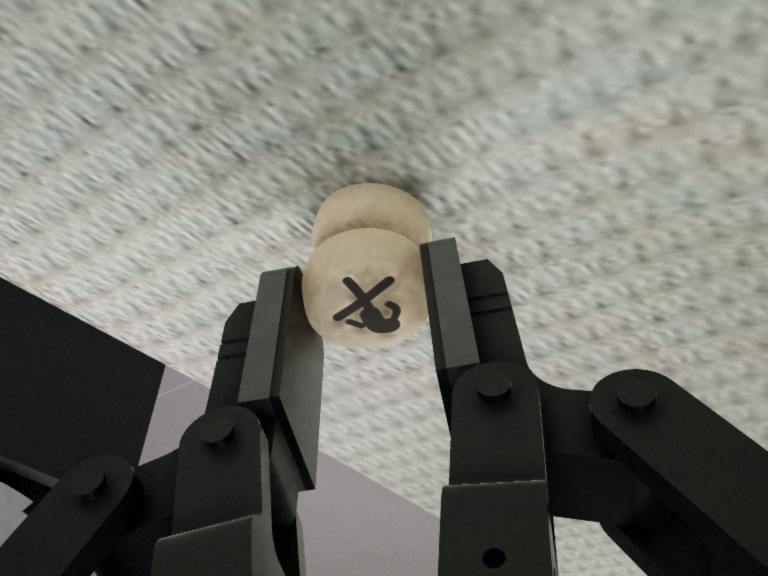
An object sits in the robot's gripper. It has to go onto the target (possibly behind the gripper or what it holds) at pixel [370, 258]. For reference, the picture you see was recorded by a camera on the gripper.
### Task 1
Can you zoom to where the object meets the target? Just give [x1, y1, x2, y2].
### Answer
[250, 140, 470, 360]
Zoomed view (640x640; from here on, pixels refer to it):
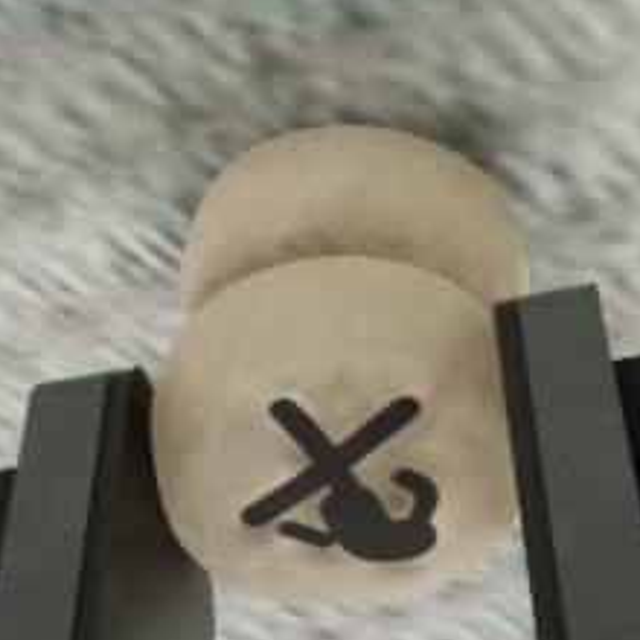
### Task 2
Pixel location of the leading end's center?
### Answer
(337, 380)
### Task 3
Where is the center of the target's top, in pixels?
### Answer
(349, 343)
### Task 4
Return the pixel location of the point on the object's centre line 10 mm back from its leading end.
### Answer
(344, 488)
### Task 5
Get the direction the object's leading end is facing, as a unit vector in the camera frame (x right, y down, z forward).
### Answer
[-0.06, -0.71, 0.70]
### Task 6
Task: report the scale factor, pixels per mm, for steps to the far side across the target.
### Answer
8.9
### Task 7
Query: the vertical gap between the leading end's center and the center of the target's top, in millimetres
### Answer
8 mm
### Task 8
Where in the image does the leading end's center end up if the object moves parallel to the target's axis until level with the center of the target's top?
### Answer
(347, 289)
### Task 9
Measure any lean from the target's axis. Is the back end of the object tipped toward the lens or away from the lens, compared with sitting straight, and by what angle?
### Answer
Toward the lens, 8°
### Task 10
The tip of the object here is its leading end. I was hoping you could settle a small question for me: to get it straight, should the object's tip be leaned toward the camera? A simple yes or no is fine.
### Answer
Yes
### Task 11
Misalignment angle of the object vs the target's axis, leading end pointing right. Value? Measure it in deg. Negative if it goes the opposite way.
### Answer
-7
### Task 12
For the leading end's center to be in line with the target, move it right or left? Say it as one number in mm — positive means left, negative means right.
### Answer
-1
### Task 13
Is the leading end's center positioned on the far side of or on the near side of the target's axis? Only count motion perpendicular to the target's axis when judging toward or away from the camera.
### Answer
Near side
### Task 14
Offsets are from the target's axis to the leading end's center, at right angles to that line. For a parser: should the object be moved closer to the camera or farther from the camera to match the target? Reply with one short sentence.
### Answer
It should be moved farther from the camera.
